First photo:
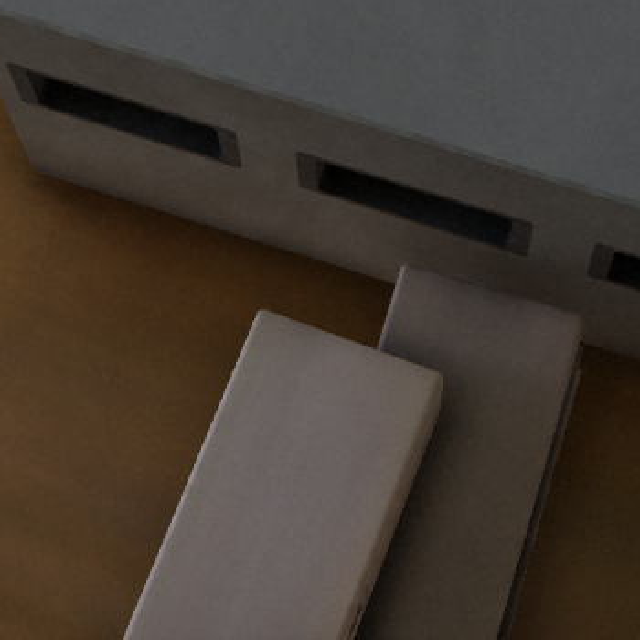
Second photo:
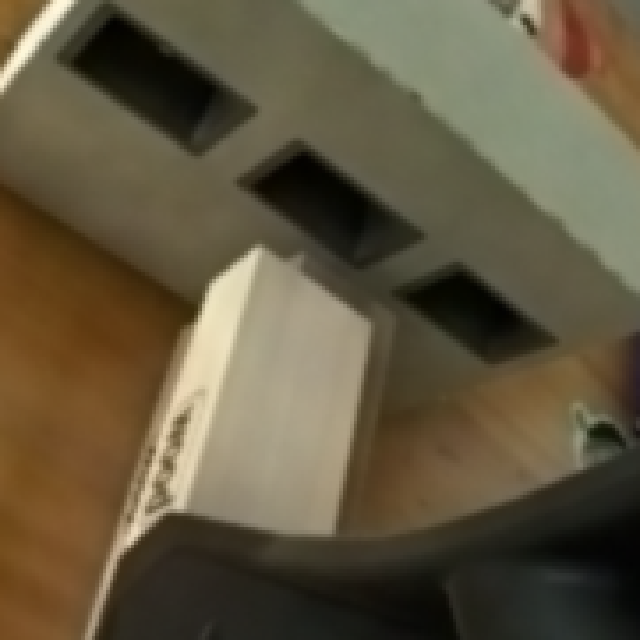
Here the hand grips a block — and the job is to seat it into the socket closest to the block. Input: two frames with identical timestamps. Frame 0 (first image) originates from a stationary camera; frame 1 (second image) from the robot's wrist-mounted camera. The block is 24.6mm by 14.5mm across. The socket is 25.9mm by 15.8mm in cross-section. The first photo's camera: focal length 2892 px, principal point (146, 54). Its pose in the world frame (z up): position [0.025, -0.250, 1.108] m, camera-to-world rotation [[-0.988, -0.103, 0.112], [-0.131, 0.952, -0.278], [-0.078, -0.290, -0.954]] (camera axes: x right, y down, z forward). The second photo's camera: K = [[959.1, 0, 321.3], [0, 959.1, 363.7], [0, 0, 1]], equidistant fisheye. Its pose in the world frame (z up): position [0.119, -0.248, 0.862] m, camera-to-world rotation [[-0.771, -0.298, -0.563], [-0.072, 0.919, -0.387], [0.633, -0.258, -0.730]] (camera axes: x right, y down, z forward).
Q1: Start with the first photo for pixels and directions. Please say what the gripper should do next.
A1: Swing the block's back end 3° right and 8° away from the camera, pivoting on its leading end. Turn it 2° clockwise, as seen from its back end. Move the block 1.5 mm right and 1.1 mm toward the camera. Then slide it straight in.
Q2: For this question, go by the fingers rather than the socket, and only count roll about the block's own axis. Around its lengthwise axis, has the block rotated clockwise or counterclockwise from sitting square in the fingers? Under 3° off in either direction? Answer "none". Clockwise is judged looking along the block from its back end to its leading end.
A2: none
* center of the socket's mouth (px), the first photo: (413, 204)
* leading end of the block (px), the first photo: (351, 357)
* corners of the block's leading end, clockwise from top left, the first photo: (259, 305), (444, 372), (441, 409), (262, 344)
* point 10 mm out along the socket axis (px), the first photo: (389, 277)
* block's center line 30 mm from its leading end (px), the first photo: (265, 574)
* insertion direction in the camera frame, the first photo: [0.32, -0.91, 0.25]
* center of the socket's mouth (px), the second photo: (330, 209)
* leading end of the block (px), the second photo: (292, 302)
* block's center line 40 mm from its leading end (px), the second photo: (239, 510)
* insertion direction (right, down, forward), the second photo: [0.22, -0.84, 0.49]
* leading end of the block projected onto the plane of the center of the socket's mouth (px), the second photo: (320, 206)
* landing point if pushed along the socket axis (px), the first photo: (401, 202)
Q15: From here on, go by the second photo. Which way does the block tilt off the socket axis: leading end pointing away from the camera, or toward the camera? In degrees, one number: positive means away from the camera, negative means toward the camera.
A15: 8
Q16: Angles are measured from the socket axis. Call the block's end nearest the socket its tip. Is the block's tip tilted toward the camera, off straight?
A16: No.
